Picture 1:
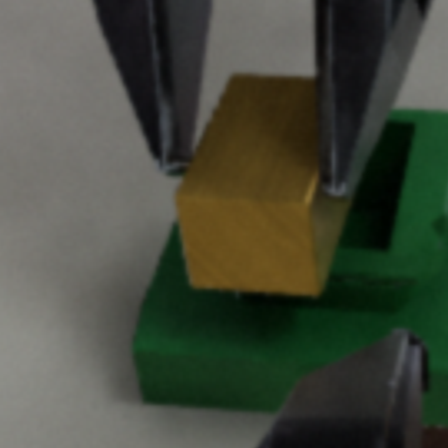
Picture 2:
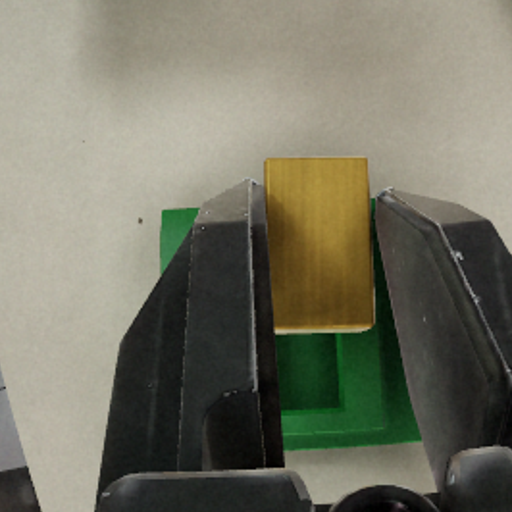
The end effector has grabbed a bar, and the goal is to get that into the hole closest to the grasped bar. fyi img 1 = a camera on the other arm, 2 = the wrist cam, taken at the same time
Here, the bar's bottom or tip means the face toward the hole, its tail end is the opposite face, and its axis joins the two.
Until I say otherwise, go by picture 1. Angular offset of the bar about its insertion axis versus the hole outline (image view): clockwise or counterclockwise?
clockwise

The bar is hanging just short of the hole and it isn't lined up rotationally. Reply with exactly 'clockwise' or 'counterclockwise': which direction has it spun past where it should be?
clockwise

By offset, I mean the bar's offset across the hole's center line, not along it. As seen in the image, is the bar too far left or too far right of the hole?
Too far left

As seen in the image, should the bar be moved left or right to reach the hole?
Right

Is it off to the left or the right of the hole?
left

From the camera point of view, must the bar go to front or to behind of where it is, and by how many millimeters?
To behind, 11 mm

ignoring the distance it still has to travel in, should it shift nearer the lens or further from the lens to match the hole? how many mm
further from the lens, 11 mm

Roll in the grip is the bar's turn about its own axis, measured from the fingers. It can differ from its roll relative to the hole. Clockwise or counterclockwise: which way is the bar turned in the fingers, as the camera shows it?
clockwise

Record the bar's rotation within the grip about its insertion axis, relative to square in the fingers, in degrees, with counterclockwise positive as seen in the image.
-3°

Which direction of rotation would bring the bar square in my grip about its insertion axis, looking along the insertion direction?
Counterclockwise
